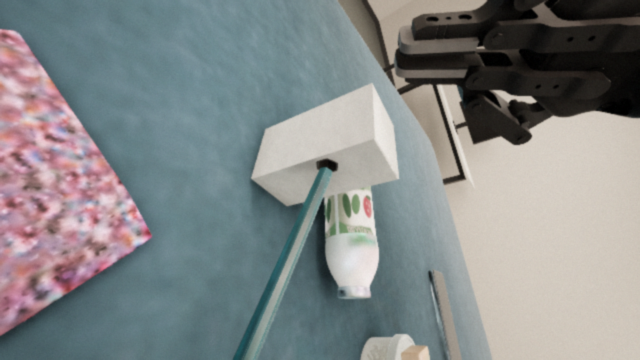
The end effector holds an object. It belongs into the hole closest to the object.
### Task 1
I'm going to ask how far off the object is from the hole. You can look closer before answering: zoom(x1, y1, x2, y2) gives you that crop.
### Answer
zoom(270, 140, 370, 240)
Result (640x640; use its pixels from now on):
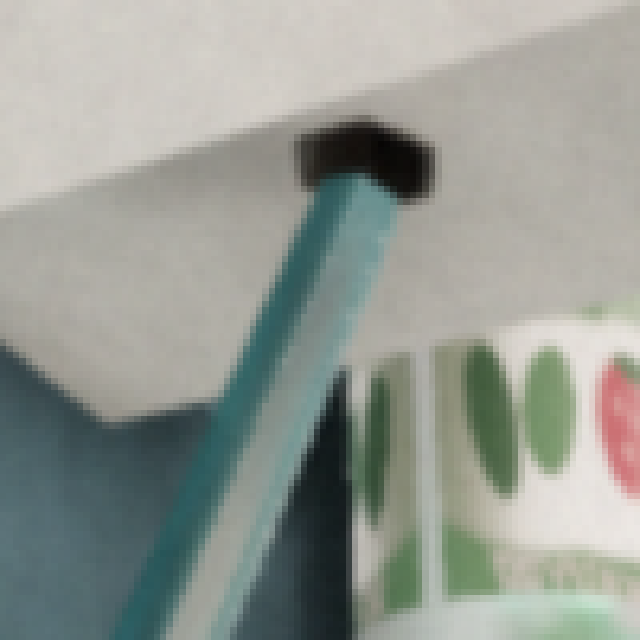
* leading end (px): [360, 201]
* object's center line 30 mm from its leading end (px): [231, 499]
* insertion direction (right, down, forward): [0.09, -0.81, 0.58]
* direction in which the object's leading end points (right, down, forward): [0.31, -0.71, 0.63]
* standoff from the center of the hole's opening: 5.5 mm
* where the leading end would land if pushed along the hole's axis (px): [364, 148]
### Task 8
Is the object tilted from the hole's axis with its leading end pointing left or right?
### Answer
right
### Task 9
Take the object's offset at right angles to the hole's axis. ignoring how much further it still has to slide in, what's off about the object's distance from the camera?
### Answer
it's too close
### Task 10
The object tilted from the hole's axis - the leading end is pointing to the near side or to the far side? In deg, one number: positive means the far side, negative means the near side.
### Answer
5
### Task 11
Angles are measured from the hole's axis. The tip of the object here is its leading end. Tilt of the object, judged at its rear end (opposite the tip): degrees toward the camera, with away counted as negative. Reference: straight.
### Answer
5°
